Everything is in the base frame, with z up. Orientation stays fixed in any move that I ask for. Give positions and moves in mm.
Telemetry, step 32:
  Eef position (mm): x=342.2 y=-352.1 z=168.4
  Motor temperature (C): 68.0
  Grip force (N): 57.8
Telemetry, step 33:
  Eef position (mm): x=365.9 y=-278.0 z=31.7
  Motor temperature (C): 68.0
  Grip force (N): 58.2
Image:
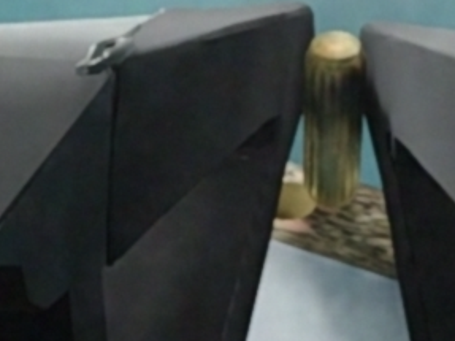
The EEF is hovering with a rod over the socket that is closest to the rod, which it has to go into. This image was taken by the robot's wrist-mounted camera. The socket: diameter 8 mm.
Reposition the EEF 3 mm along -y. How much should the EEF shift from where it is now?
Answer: x=0.0 y=-3.0 z=0.0
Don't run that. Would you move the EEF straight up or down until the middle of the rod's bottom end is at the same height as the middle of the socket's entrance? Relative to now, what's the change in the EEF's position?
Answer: x=0.0 y=0.0 z=-1.5
